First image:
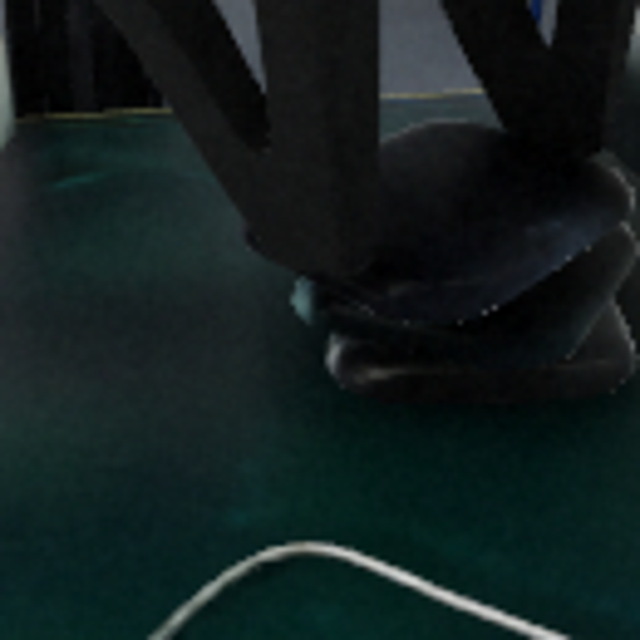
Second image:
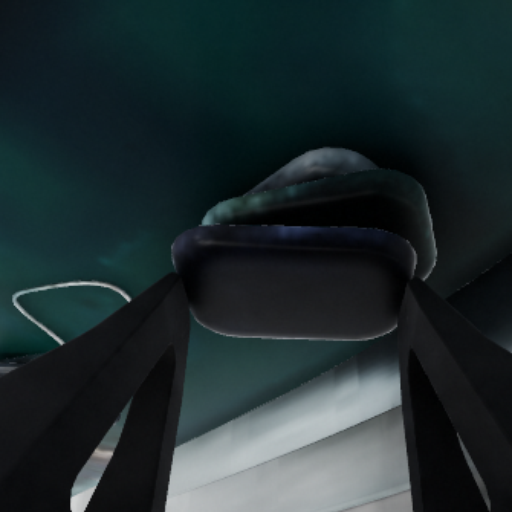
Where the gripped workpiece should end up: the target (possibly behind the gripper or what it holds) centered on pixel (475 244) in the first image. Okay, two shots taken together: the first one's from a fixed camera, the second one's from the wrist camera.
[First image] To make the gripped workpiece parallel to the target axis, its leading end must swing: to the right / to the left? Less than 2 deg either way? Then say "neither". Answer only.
neither
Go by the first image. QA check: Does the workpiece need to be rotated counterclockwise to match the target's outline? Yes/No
Yes
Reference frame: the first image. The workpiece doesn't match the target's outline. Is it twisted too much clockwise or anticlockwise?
clockwise
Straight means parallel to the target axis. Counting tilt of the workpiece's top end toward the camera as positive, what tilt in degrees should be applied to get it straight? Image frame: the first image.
-4.4°
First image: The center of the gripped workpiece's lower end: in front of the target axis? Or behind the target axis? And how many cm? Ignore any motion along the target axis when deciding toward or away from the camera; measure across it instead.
0.44 cm in front
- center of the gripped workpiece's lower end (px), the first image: (443, 213)
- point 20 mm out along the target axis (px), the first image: (479, 102)
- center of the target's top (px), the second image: (324, 261)
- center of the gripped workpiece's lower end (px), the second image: (294, 284)
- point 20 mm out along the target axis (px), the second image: (327, 345)
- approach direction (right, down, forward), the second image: [-0.03, -0.73, 0.68]
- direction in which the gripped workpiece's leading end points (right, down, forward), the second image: [0.03, -0.76, 0.65]
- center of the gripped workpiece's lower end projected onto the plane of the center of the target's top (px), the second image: (294, 259)
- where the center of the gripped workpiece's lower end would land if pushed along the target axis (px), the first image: (442, 258)
